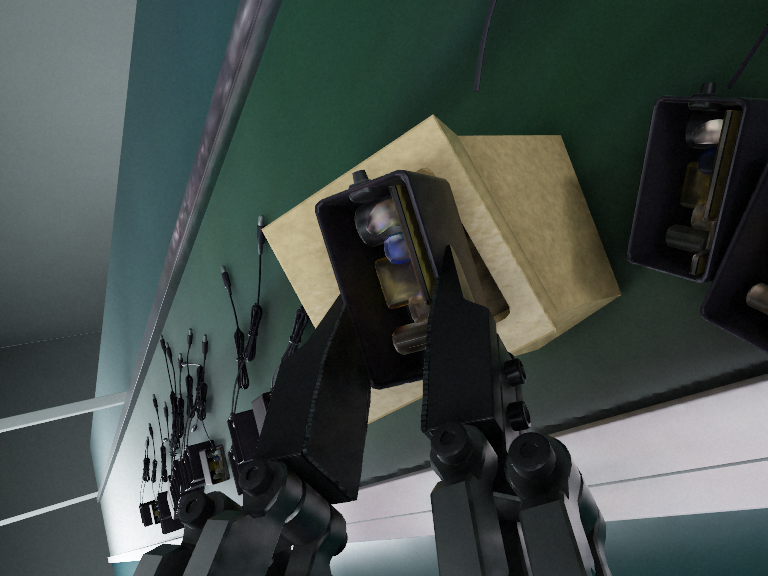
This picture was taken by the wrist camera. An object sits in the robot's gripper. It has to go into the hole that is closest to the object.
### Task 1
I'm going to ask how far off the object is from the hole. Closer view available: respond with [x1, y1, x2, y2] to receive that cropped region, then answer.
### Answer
[230, 70, 640, 480]
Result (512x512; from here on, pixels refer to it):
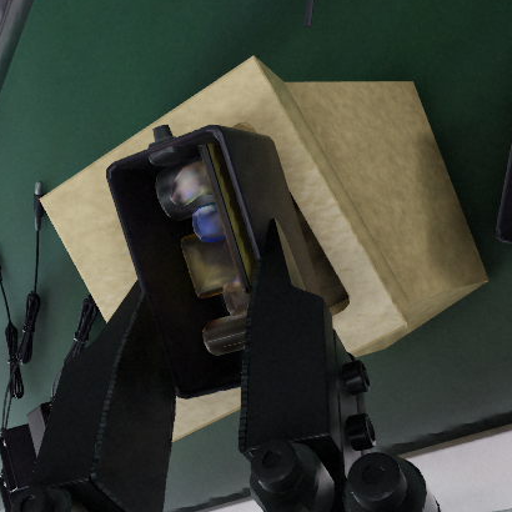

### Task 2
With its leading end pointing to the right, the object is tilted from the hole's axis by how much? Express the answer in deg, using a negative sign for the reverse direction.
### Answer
+4

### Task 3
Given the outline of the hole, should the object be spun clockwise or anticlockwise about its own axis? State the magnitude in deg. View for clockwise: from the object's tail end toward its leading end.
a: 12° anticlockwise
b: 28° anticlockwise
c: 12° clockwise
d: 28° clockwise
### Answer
a

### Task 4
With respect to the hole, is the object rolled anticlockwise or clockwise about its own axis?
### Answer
Clockwise

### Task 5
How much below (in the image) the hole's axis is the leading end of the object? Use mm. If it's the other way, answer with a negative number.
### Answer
+2

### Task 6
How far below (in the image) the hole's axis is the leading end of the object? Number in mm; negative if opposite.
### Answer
+2

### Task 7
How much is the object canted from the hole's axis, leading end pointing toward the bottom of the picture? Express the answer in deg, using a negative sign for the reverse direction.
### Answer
-1

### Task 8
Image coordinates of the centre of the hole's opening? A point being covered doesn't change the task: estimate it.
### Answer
(250, 239)

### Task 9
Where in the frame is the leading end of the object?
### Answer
(252, 248)

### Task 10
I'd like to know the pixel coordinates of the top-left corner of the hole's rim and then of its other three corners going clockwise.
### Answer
(152, 177), (247, 117), (354, 304), (252, 357)

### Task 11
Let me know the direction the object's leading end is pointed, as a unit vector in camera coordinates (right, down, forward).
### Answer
[0.35, -0.12, 0.93]

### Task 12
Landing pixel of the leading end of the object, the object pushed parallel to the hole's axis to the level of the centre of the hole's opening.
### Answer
(254, 247)
